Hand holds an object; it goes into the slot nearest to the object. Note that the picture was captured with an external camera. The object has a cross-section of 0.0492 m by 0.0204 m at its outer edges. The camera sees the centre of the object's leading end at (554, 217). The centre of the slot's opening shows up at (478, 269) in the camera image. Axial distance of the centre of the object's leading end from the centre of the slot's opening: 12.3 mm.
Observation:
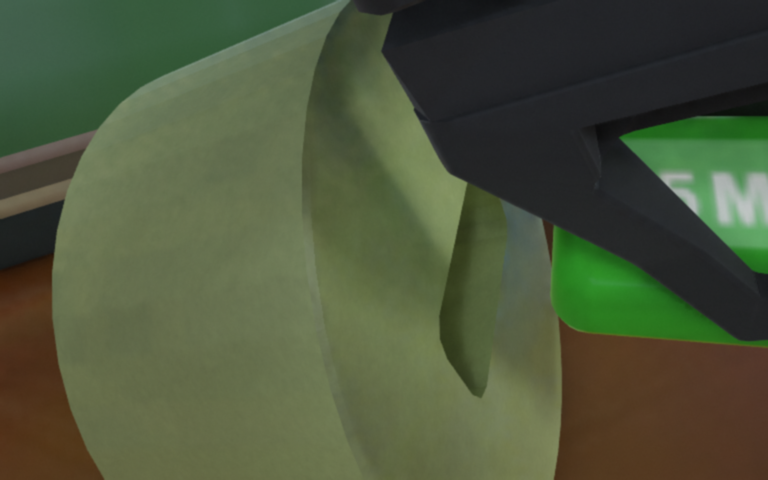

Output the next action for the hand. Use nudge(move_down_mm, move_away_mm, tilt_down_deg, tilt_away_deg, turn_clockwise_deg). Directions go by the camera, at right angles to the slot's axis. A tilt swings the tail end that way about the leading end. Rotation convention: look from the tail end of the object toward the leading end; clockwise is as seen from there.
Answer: nudge(7.8, -18.3, -13, -14, 6)

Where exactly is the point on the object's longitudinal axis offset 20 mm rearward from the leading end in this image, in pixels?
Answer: (652, 221)

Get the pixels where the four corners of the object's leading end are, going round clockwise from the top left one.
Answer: (558, 121), (551, 274), (548, 322), (556, 175)

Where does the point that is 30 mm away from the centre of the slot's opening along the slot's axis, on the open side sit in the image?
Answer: (634, 243)

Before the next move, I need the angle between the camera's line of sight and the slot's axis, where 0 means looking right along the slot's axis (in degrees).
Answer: 69

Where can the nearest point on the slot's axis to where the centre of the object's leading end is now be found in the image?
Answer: (538, 259)

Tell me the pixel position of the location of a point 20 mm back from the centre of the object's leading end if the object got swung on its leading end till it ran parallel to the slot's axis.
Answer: (651, 199)

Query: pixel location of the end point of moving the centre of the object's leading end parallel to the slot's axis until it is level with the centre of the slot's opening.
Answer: (500, 228)
